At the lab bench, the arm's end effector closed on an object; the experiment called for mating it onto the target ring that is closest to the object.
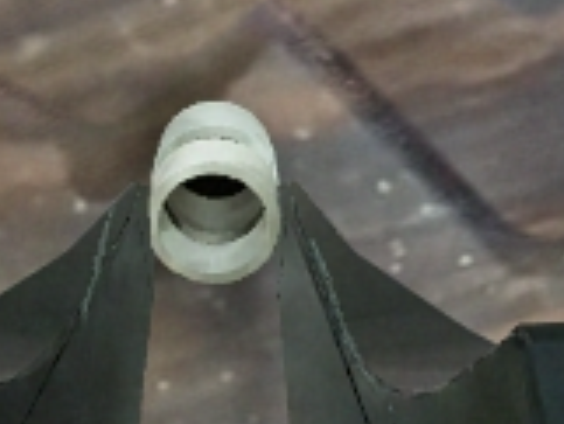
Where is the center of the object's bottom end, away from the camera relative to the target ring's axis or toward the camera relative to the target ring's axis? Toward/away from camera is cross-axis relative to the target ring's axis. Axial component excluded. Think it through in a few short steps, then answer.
Leading end at (214, 197), target ring at (214, 185)
Gap along the axis ≈ 1.5 mm
Pushed straight on, it lands at (215, 194)
Its miss has a component of 8.9 px away from the camera
Scale that way ≈ 5.67 px/mm
Offset = 8.9 / 5.67 = 1.6 mm
Answer: away
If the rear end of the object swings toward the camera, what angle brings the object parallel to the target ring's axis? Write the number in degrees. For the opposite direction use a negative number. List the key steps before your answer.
Leading end at (214, 197)
10 mm back along its center line: (213, 223)
If it were straight, that would be at (213, 219)
The difference has a component of 3.9 px away from the camera
At about 6.0 px/mm, that's 3.9 / 6.0 = 0.6 mm
Its rear end leans asin(0.6 / 10) = 3° that way, so its leading end points toward the camera
Answer: +3
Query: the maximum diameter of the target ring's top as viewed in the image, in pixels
127 px
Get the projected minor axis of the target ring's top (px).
118 px
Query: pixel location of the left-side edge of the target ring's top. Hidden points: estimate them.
(150, 181)
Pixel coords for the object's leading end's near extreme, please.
(218, 137)
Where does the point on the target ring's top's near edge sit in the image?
(218, 124)
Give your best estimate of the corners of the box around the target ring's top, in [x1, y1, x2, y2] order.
[151, 123, 278, 244]
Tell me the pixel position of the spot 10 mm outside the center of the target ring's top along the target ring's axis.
(213, 206)
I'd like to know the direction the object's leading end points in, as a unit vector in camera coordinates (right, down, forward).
[0.03, -0.36, 0.93]
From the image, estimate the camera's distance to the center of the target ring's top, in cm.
15.7 cm
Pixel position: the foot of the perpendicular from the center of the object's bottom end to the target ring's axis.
(214, 188)
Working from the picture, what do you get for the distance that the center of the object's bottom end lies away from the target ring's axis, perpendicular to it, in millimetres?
1.6 mm
